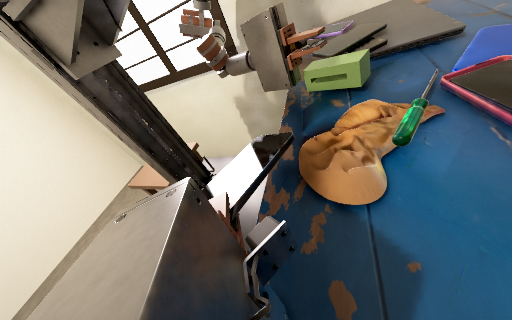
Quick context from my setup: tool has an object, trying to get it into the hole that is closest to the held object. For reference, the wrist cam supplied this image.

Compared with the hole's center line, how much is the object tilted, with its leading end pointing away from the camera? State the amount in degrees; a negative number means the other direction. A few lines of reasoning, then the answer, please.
If it were straight, the object would be seen about 58° from end-on
It's seen about 43° from end-on
Its back end leans 58 - 43 = 15° closer to the camera, so its leading end points farther from the camera
=> 15

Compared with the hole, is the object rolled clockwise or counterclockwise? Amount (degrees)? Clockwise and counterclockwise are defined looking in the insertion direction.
Counterclockwise, 6 deg
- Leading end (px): (276,136)
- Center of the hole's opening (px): (327,78)
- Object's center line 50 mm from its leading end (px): (259,153)
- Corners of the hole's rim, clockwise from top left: (310,78), (346,73), (347,79), (311,83)
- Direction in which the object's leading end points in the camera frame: [0.54, -0.59, 0.61]
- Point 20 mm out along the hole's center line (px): (322,84)

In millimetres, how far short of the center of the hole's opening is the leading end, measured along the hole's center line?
Unclear at this size: roughly 144 to 186 mm. A closer look would help.
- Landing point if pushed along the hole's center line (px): (327,79)
